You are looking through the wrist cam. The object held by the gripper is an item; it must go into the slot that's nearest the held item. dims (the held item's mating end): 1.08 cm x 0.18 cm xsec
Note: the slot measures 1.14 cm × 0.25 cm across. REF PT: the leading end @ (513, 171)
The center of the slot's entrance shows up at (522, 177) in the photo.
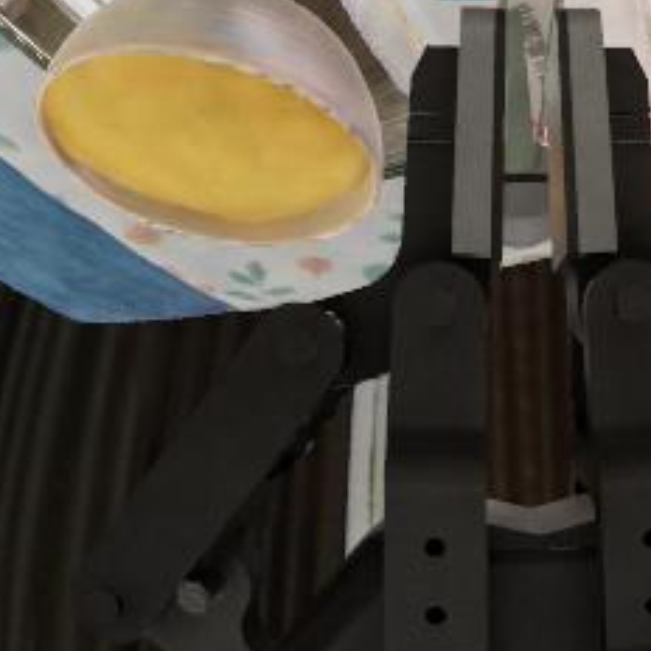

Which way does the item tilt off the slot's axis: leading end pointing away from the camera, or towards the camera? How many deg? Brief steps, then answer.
If it were straight, the item would be seen about 31° from end-on
It's seen about 24° from end-on
Its rear end leans 31 - 24 = 7° towards the camera, so its leading end points away from the camera
=> Away, 7°
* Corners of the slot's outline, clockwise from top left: (496, 173), (548, 172), (548, 182), (496, 182)
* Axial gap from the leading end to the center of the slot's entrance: 1.6 mm
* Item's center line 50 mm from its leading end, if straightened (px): (528, 17)
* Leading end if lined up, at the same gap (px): (523, 174)
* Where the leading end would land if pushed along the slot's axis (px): (513, 175)
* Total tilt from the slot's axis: 7°
